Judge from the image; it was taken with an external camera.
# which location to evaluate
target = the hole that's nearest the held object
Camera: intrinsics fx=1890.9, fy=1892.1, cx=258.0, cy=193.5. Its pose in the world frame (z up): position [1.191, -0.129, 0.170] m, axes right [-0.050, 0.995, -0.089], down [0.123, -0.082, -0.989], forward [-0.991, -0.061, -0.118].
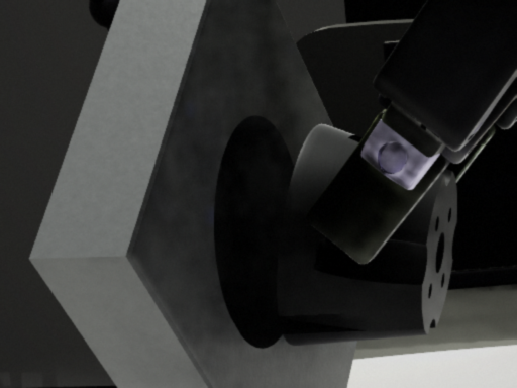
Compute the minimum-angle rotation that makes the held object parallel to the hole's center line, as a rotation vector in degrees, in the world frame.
[10, -3, -6]
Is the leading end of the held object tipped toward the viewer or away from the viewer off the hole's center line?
toward
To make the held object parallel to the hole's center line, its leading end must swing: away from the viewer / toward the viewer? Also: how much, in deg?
away, 7 deg
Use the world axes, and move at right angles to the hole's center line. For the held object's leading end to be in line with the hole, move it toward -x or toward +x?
+x
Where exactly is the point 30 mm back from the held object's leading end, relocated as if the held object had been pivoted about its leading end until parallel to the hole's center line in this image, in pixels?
(410, 231)
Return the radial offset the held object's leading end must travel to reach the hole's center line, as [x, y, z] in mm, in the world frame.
[10.7, -3.7, 3.0]
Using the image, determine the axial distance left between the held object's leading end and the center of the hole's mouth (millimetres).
9.6 mm
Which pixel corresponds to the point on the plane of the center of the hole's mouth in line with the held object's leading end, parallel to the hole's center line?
(277, 235)
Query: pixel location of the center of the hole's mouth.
(261, 231)
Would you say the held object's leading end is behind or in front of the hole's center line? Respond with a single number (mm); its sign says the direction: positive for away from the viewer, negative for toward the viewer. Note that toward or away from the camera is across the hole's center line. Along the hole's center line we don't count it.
+11.7
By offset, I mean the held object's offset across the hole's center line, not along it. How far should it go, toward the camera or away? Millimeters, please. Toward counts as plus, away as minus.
+11.7 mm
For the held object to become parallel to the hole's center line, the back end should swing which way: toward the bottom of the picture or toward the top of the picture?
up
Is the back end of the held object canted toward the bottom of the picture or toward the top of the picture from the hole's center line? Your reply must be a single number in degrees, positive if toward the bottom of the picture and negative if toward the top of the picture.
+9
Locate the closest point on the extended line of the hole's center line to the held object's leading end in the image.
(293, 230)
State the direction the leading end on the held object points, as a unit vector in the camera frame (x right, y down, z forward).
[-0.96, -0.13, 0.27]
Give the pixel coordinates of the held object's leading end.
(308, 234)
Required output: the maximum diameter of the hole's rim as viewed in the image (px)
232 px
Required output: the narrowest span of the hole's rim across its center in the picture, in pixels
89 px
